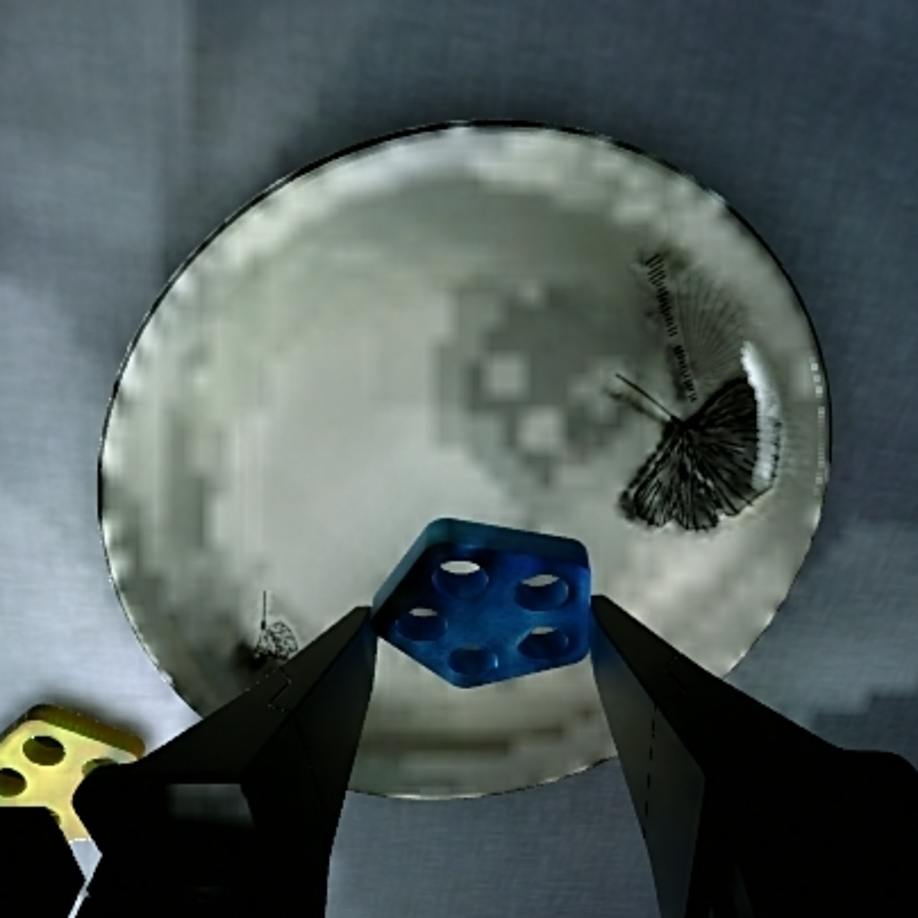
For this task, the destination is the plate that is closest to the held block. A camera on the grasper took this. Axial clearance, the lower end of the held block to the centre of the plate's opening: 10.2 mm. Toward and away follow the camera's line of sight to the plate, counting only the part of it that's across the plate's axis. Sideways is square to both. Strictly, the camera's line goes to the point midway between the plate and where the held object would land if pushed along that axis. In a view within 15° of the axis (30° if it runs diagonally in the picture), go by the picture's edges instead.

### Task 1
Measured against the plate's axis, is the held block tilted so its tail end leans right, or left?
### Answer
left

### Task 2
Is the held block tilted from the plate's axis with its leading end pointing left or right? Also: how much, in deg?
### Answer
14.4 deg right

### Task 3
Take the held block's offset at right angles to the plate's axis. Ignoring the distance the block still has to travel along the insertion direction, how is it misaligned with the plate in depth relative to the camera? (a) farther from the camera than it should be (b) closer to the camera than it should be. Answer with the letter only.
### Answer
a

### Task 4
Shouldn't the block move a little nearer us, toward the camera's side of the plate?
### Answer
Yes

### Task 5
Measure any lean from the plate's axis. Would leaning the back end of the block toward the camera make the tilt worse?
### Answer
No

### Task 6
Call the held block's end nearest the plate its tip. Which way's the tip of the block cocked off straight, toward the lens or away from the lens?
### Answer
Toward
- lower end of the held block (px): (485, 595)
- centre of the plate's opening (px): (477, 536)
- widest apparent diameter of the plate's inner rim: 725 px
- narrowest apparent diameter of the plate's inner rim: 642 px
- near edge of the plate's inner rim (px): (334, 168)
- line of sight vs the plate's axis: 29.2 deg
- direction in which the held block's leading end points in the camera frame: [0.06, -0.69, 0.72]
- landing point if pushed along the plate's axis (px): (477, 574)
